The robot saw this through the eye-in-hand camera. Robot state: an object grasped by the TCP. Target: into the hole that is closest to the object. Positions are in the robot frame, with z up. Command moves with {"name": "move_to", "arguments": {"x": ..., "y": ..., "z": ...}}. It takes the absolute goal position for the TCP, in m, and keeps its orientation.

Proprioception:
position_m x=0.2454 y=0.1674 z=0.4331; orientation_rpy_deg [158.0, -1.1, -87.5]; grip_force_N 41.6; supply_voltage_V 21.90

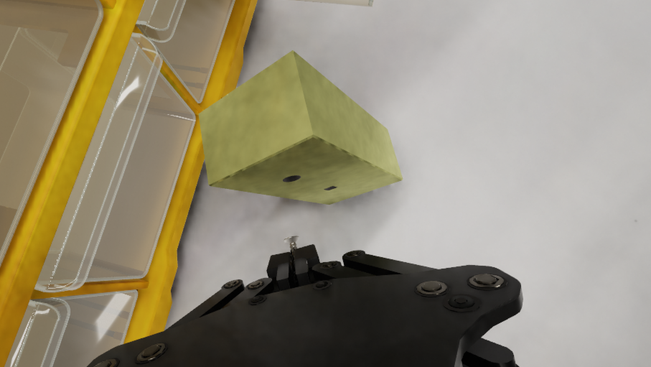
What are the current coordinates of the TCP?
x=0.2454 y=0.1674 z=0.4331

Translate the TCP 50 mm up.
{"name": "move_to", "arguments": {"x": 0.2454, "y": 0.1674, "z": 0.4831}}
